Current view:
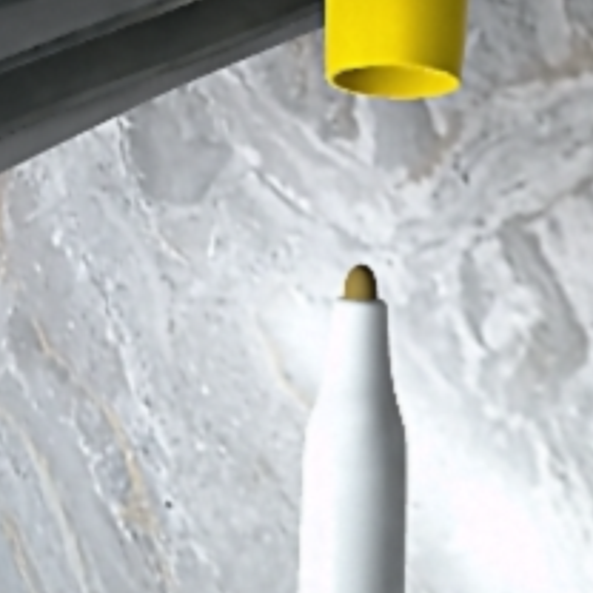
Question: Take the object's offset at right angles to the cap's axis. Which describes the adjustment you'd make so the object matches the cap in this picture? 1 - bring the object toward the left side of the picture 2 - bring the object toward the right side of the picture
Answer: 2

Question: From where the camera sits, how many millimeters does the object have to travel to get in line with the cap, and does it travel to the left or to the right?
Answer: 1.9 mm, to the right

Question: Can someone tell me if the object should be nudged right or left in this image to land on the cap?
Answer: It should be nudged right.

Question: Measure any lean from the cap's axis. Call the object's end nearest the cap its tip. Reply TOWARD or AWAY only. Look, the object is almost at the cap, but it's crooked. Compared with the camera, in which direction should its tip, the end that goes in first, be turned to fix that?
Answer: AWAY

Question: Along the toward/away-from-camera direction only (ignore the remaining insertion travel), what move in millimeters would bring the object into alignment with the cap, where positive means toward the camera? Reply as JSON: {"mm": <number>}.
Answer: {"mm": -3.3}

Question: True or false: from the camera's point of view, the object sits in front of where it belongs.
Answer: True

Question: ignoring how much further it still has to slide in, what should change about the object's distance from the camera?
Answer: make it farther
